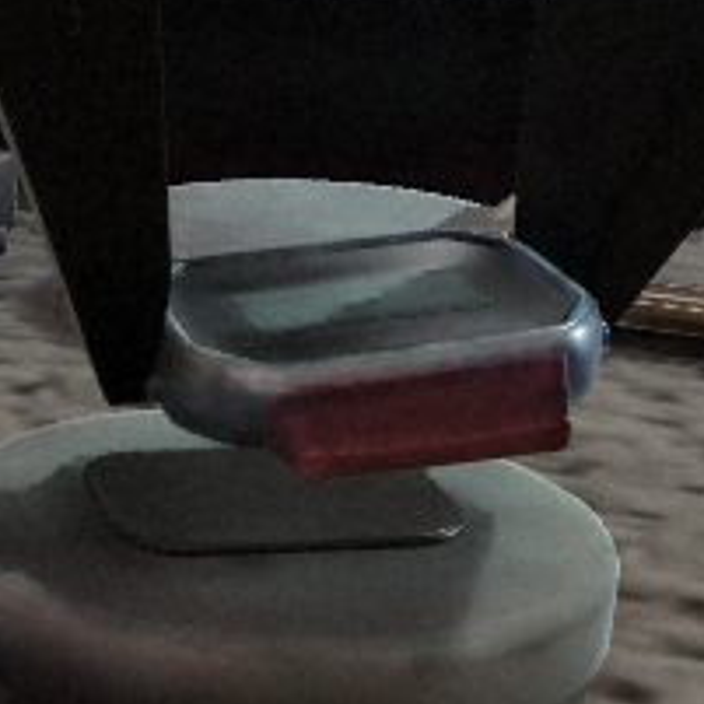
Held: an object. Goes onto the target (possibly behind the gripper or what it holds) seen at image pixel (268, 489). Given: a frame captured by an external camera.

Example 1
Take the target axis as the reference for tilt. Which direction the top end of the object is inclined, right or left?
It is inclined to the left.
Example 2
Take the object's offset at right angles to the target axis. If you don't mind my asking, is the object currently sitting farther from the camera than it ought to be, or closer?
farther
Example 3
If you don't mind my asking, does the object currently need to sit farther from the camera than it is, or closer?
closer
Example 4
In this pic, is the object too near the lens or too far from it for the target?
Too far
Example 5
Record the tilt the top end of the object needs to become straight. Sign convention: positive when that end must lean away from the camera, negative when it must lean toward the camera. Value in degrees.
6°
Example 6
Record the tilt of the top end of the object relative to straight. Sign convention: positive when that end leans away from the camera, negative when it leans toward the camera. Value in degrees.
-6°
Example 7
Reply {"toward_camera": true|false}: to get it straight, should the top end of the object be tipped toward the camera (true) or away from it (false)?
{"toward_camera": false}
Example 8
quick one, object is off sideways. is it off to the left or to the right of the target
to the right
